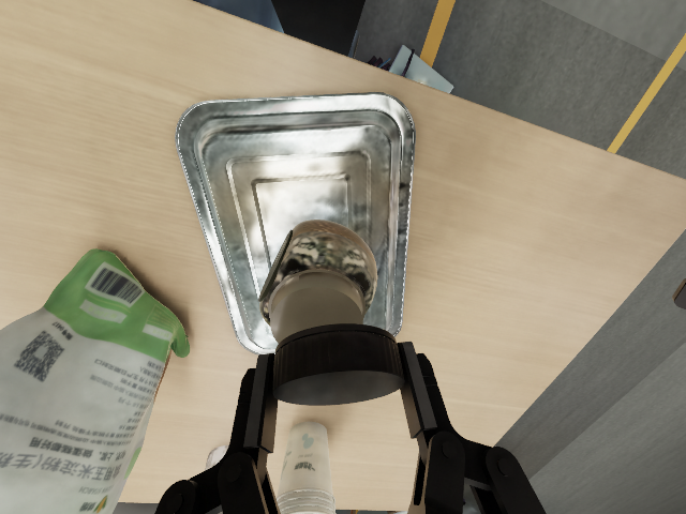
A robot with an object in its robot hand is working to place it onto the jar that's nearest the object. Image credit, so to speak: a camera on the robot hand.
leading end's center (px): [336, 350]
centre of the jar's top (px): [317, 325]
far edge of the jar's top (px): [318, 359]
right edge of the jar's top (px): [363, 324]
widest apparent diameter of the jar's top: 93 px
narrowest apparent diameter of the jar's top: 72 px
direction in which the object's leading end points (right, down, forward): [-0.08, -0.75, 0.65]
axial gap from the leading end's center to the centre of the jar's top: 19.3 mm
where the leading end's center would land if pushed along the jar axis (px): [335, 325]
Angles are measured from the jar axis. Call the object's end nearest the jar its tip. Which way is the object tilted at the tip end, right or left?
Left
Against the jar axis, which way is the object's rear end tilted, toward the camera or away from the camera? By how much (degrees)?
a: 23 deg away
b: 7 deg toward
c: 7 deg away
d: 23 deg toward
a
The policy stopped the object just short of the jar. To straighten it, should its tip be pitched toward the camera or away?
Its tip should be pitched away from the camera.
